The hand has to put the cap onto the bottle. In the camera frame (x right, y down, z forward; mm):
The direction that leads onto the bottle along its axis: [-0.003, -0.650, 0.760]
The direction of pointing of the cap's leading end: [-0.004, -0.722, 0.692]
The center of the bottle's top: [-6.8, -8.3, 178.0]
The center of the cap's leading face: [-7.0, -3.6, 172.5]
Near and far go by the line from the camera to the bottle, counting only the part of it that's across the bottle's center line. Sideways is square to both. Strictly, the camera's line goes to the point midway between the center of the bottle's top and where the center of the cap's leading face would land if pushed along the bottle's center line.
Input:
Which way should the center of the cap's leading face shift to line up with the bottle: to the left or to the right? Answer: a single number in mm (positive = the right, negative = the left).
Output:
0.3
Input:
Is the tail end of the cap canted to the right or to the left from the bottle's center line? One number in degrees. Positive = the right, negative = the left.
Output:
0
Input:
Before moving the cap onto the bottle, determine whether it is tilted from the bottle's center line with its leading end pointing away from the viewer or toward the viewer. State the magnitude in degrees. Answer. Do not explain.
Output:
6° toward
